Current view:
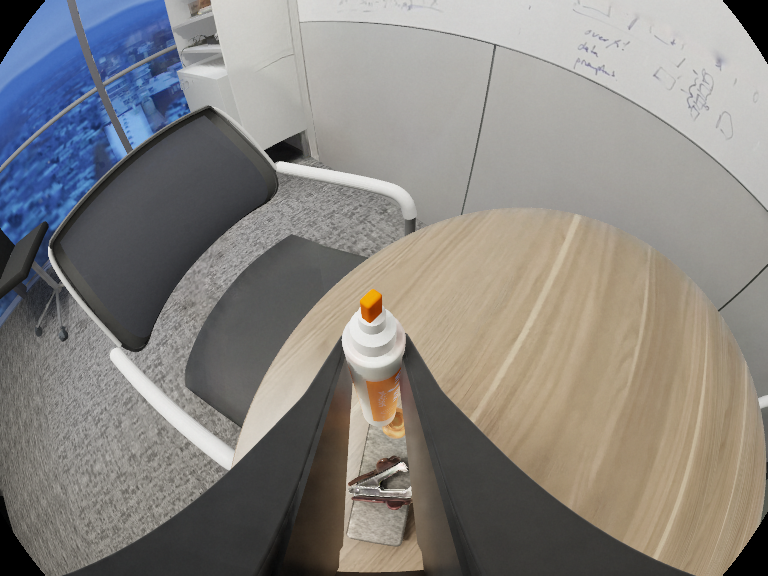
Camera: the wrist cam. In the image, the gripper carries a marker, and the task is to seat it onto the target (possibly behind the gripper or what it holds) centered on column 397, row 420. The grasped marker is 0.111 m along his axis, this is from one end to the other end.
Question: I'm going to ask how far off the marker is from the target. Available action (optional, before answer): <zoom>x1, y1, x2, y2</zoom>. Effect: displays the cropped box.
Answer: <zoom>330, 360, 430, 460</zoom>
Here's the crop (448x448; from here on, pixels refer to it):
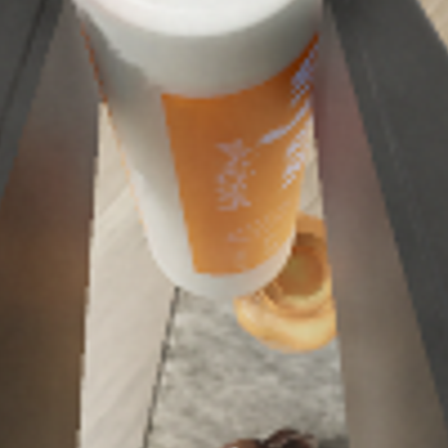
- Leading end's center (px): (221, 230)
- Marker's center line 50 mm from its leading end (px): (211, 108)
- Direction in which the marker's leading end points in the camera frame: [0.00, 0.58, 0.81]
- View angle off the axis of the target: 9°
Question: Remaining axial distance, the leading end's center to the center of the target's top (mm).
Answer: Hard to tell from nearly end-on: about 4 to 23 mm. A side view would help.
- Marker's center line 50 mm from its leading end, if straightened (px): (208, 124)
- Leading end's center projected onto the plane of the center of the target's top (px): (222, 244)
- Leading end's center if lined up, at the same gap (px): (303, 258)
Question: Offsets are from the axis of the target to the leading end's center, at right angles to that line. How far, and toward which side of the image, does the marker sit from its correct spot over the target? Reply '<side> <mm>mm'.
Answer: left 9.9mm
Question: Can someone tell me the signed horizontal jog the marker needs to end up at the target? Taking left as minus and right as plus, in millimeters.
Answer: +9.9 mm
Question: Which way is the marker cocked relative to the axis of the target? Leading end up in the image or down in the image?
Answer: Down
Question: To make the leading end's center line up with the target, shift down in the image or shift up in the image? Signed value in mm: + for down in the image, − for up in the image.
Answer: 3.6
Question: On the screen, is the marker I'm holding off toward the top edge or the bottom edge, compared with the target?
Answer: top
